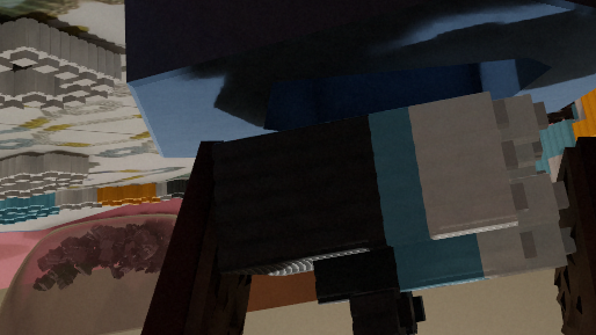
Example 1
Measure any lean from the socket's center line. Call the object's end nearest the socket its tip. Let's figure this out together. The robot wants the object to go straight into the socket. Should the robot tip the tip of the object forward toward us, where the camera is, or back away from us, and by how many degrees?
Forward toward us, 2 degrees.

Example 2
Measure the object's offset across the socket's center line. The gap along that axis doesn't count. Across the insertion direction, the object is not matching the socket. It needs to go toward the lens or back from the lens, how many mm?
Back from the lens, 9.0 mm.

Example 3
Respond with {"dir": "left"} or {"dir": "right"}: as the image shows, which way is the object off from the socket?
{"dir": "left"}
